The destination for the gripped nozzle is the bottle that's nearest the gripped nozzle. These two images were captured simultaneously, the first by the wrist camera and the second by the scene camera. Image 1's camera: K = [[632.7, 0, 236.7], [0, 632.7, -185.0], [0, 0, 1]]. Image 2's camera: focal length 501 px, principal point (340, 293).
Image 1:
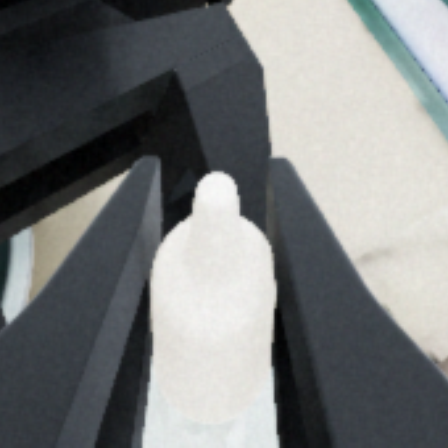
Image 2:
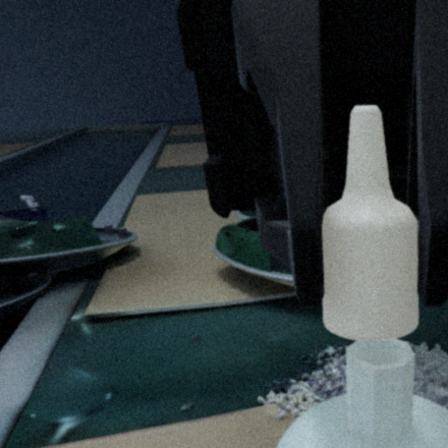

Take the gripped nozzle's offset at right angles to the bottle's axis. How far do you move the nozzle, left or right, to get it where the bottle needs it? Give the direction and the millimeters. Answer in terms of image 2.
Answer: 2 mm right
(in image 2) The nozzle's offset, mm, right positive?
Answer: -2 mm
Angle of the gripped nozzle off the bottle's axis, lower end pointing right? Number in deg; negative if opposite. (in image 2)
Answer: -0.8
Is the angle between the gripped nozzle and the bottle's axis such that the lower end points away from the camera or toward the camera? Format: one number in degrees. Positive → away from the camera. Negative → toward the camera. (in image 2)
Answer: -1.8
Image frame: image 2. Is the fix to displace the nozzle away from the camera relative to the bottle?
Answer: Yes
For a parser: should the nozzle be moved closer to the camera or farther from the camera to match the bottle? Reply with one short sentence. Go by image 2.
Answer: It should be moved farther from the camera.
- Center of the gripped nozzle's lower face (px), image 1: (212, 345)
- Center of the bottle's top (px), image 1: (200, 390)
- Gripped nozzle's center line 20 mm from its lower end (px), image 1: (210, 263)
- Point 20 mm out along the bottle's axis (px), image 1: (199, 308)
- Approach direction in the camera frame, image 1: [-0.02, 0.91, 0.41]
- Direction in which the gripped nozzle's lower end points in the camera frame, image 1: [0.00, 0.90, 0.44]
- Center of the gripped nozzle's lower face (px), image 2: (370, 319)
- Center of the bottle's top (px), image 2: (379, 351)
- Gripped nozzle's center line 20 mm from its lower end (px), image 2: (371, 209)
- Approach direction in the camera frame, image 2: [0.03, 0.92, 0.39]
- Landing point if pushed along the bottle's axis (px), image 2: (370, 356)
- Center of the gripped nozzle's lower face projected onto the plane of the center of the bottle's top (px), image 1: (212, 374)
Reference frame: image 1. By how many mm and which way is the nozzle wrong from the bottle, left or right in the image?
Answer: 2 mm right
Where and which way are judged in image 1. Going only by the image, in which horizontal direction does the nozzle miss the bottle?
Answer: Rightward
